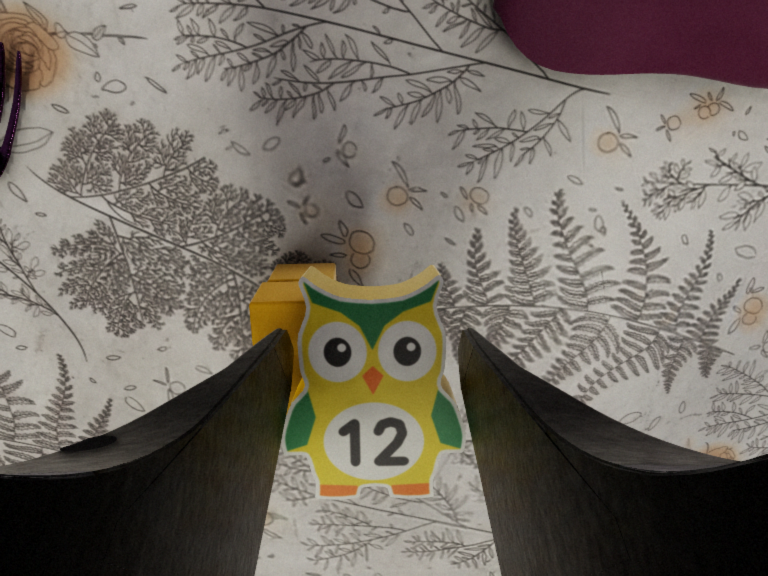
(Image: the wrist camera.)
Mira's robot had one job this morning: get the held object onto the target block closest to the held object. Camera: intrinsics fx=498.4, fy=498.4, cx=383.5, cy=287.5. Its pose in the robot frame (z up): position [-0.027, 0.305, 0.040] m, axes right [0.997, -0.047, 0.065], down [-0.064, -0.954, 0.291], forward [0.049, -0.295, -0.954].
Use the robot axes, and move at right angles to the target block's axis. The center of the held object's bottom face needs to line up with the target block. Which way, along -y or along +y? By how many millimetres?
1.9 mm -y

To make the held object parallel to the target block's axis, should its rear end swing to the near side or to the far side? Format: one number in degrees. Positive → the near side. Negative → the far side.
-4.8

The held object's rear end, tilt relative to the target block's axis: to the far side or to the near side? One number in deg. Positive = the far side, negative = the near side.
-4.8

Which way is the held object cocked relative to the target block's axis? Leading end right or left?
right

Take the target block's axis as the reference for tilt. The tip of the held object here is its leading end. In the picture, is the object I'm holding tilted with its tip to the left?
No

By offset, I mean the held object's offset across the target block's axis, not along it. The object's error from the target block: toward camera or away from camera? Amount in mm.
Toward camera, 5.7 mm.

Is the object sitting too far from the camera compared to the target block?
No

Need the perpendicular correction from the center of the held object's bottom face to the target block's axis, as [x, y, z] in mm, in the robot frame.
[-27.0, -1.9, 0.0]

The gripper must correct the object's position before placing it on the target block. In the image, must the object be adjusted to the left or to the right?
To the left

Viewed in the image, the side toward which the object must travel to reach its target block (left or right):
Left

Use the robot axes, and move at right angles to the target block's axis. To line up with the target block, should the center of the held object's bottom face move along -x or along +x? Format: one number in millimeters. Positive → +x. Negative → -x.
-27.0

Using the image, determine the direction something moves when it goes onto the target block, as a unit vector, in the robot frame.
[0.00, 0.00, -1.00]
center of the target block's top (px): [294, 371]
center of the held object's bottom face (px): [373, 369]
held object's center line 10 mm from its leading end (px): [373, 381]
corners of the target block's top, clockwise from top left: [247, 302], [330, 299], [336, 433], [260, 437]
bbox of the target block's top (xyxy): [247, 299, 336, 437]
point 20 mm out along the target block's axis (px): [286, 400]
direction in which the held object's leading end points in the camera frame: [-0.01, -0.21, 0.98]
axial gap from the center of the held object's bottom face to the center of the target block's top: 7.1 mm
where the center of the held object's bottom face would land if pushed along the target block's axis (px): [372, 360]
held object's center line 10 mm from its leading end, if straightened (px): [375, 384]
